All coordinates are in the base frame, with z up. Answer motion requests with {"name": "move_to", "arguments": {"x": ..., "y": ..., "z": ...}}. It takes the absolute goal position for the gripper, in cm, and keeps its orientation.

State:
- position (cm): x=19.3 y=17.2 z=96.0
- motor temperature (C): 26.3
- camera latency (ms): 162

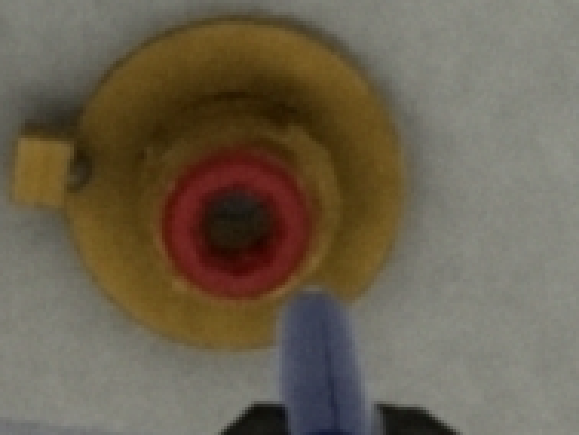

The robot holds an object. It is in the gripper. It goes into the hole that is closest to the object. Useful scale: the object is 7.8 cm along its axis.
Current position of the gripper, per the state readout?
x=19.3 y=17.2 z=96.0
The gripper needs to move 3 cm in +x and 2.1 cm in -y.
{"name": "move_to", "arguments": {"x": 22.3, "y": 15.1, "z": 96.0}}
